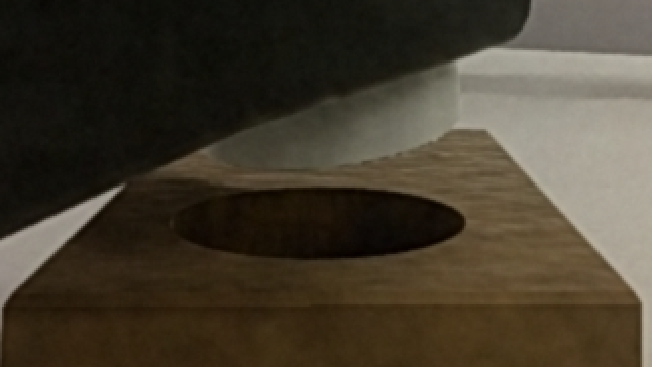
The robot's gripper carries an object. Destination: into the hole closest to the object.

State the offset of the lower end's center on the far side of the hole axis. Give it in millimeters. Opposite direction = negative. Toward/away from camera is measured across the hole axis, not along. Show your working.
Lower end at [330, 123], hole at [320, 217]
Gap along the axis ≈ 6.9 mm
Pushed straight in, it lands at [327, 218]
Its miss has a component of 0.4 px to the near side
Scale that way ≈ 3.3 px/mm
Offset = 0.4 / 3.3 = 0.1 mm
So: -0.1
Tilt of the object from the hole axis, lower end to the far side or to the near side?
far side
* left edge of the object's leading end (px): [196, 137]
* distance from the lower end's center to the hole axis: 0.5 mm
